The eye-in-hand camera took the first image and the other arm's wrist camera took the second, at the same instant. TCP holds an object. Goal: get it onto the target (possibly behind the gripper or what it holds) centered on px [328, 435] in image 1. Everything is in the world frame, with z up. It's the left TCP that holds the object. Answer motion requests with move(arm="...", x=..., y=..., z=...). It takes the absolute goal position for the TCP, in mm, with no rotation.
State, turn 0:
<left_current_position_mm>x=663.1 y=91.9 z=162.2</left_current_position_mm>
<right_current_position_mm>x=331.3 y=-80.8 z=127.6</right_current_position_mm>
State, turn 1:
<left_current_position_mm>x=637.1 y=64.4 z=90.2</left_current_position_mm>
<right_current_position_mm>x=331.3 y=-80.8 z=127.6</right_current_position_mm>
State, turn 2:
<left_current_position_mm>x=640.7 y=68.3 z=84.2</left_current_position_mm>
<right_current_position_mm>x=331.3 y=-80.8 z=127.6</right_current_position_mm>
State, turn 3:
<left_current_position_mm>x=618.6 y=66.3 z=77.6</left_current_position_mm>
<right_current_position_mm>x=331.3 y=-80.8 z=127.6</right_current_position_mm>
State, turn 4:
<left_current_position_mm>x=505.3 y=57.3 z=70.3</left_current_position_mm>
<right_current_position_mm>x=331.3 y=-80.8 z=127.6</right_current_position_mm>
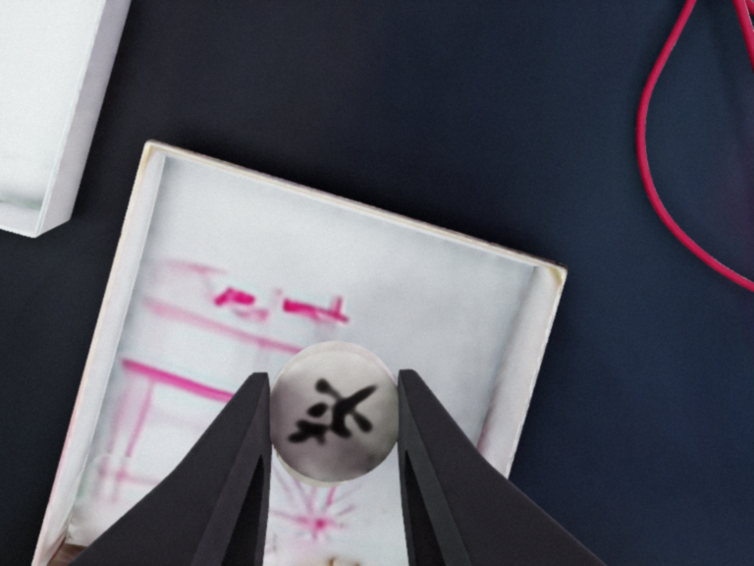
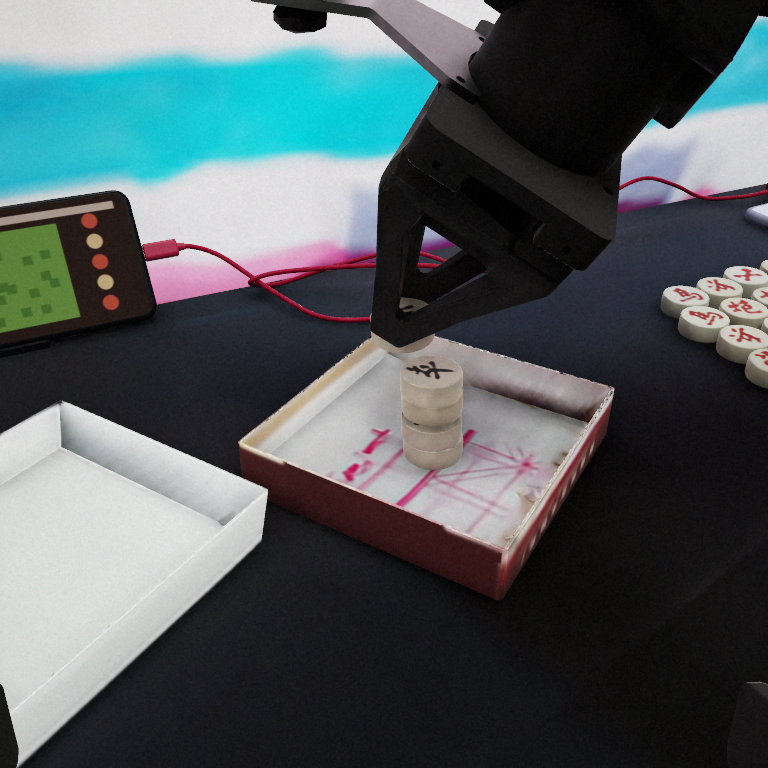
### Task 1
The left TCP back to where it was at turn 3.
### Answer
move(arm="left", x=618.6, y=66.3, z=77.6)

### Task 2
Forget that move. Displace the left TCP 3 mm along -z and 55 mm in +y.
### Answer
move(arm="left", x=505.3, y=112.3, z=67.3)
